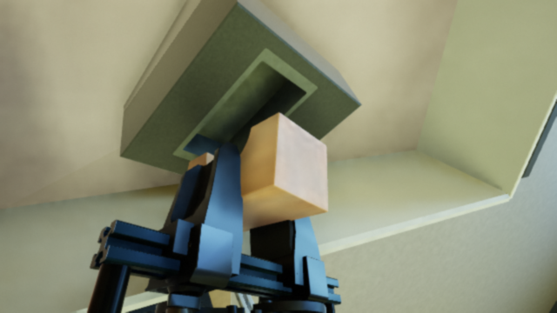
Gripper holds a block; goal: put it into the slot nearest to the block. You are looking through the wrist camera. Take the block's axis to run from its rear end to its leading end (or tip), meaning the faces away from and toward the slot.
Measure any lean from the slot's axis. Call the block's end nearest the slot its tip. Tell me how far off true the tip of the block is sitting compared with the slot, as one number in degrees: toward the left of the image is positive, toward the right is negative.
-19°
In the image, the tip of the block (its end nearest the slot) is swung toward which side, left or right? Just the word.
right
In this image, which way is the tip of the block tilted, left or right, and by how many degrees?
Right, 19 degrees
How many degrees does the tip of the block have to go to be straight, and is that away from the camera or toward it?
8°, away from the camera
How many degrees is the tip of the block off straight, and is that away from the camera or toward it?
8°, toward the camera
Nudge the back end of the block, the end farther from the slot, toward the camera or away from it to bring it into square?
Toward the camera
